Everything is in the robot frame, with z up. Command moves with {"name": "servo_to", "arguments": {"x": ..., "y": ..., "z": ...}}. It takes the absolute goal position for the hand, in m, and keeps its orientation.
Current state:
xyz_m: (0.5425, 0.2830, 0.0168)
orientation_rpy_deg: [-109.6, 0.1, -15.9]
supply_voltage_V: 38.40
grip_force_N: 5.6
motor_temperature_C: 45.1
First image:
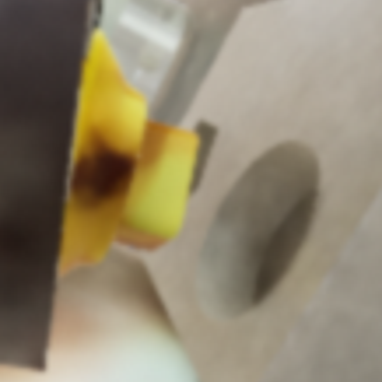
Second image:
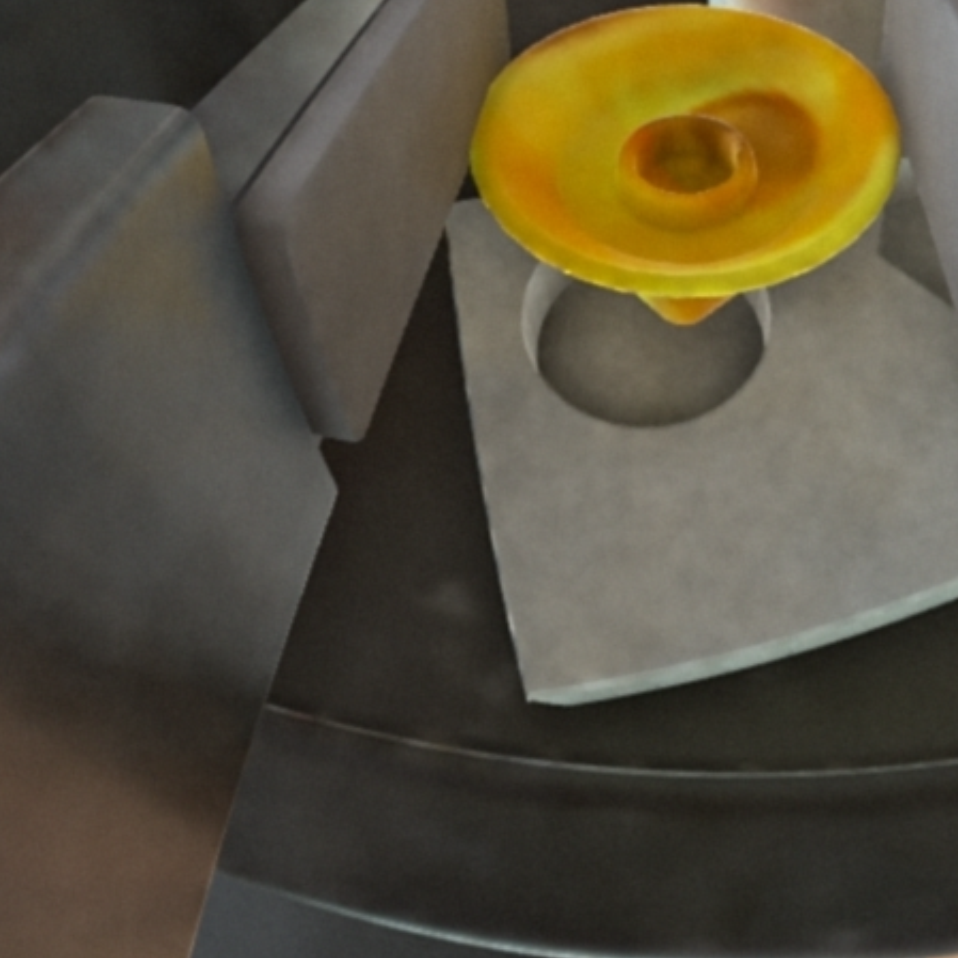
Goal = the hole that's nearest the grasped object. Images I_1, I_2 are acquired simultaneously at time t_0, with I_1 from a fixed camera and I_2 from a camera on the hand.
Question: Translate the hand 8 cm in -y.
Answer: {"name": "servo_to", "arguments": {"x": 0.5425, "y": 0.2030, "z": 0.0168}}

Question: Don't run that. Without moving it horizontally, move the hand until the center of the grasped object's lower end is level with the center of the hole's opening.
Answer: {"name": "servo_to", "arguments": {"x": 0.5425, "y": 0.2830, "z": 0.0071}}
